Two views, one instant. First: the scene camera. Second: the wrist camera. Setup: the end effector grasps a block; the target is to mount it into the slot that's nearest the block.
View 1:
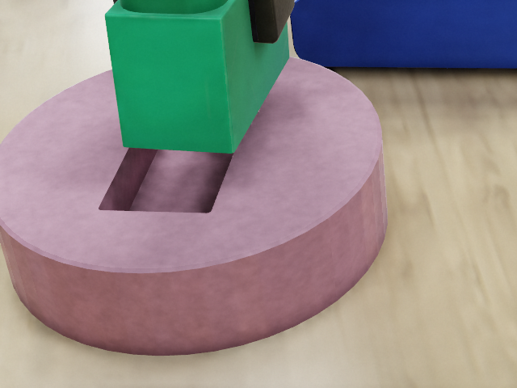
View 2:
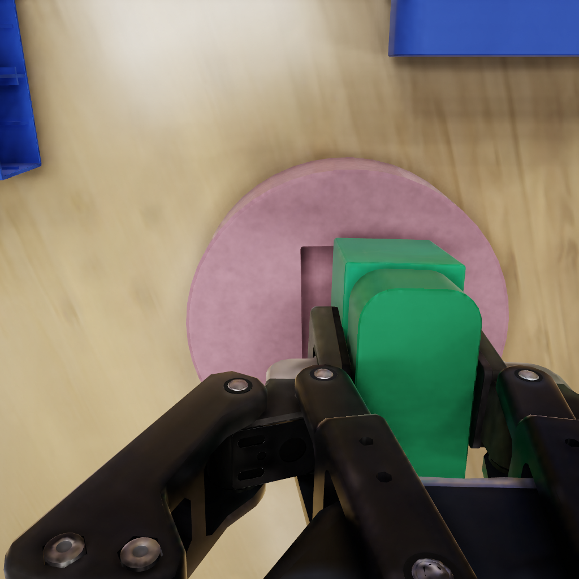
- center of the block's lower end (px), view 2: (376, 332)
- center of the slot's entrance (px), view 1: (182, 146)
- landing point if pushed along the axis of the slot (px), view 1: (217, 136)
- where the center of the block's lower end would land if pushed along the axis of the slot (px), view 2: (372, 317)
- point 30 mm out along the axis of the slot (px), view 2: (353, 372)

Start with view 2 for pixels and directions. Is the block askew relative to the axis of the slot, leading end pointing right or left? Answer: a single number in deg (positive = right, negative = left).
-3

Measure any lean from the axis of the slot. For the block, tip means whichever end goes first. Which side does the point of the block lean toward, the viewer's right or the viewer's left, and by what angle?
The viewer's left, 3°
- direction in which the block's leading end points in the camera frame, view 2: [0.00, -0.25, 0.97]
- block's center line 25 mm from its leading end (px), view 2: (389, 360)

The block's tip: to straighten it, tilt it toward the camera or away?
Toward, by 6°.
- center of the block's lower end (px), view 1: (211, 99)
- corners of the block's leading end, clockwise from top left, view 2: (333, 237), (431, 239), (415, 419), (325, 418)

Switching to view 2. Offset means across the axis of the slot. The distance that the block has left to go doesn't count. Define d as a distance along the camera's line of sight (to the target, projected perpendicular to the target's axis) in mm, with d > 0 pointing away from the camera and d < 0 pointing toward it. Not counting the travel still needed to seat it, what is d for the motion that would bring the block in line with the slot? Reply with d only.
3.2

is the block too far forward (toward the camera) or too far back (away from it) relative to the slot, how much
too far forward, 3.2 mm
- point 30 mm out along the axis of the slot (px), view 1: (166, 54)
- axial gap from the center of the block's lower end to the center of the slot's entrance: 12.5 mm

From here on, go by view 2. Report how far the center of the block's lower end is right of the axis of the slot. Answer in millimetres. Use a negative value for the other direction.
10.0

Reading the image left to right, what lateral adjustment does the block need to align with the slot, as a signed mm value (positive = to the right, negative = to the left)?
-10.0 mm

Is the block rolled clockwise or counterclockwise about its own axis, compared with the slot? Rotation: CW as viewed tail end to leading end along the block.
clockwise

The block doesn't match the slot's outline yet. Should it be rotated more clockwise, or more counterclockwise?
It should be rotated more counterclockwise.
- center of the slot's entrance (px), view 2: (346, 331)
